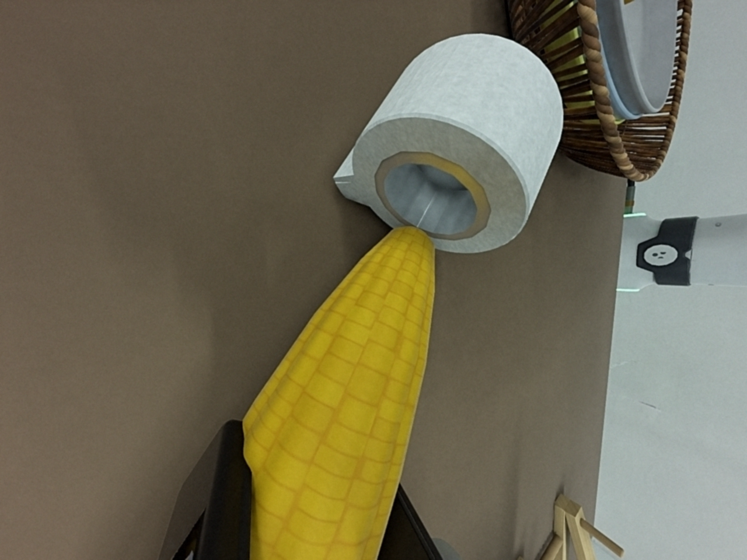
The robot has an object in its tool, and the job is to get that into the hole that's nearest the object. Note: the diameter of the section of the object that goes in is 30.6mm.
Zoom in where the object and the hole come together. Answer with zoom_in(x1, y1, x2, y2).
zoom_in(120, 50, 570, 500)
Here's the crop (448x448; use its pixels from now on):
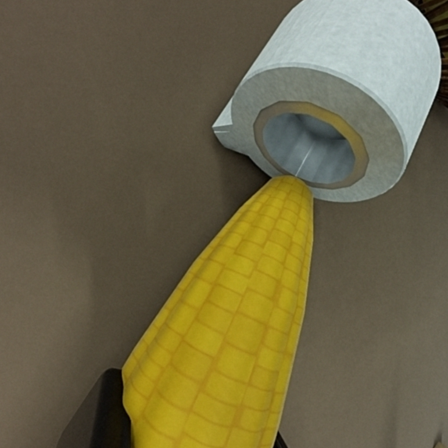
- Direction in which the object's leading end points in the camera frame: [0.41, -0.86, 0.31]
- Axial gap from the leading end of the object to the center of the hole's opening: 2.6 mm
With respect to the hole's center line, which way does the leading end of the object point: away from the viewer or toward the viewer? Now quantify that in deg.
5.8 deg away
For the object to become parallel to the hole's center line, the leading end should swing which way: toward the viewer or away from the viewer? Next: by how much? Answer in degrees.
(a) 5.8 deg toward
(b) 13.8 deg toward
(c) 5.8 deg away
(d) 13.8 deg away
a
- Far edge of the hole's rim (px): (293, 175)
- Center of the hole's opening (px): (305, 153)
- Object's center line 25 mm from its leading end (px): (269, 237)
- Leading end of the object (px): (293, 184)
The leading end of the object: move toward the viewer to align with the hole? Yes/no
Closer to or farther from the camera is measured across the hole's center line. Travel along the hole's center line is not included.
Yes
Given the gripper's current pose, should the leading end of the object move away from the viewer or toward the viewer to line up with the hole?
Toward
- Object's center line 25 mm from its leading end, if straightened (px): (265, 236)
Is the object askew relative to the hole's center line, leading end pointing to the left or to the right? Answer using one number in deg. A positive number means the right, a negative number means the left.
-3.9
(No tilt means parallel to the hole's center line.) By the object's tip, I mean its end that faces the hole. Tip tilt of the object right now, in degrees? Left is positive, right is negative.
+3.9°
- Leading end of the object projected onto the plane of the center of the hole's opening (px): (296, 179)
